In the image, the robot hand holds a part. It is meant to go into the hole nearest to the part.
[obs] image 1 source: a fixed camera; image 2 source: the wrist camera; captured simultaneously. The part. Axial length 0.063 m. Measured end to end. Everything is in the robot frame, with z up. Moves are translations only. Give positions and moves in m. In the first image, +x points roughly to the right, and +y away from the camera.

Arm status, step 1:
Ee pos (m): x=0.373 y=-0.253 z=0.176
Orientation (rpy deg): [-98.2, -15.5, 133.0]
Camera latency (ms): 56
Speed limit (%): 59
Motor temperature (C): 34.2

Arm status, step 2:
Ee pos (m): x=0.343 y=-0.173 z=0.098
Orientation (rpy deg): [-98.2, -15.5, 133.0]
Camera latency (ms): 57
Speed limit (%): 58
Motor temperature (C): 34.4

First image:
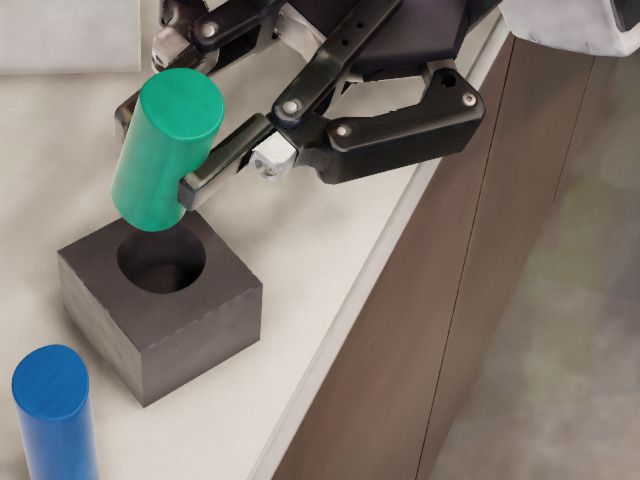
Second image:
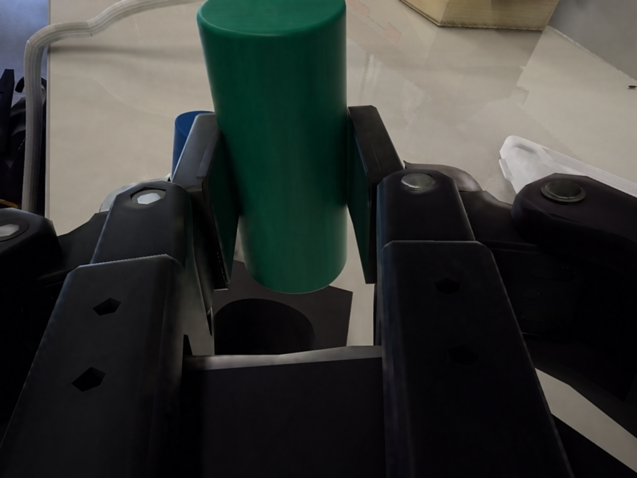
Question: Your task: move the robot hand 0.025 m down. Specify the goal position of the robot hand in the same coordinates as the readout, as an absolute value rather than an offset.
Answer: x=0.343 y=-0.173 z=0.073
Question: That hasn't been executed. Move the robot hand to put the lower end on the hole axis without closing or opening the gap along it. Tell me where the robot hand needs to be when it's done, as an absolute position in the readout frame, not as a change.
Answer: x=0.347 y=-0.174 z=0.098
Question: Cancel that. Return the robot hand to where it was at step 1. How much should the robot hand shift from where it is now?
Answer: x=0.030 y=-0.080 z=0.078
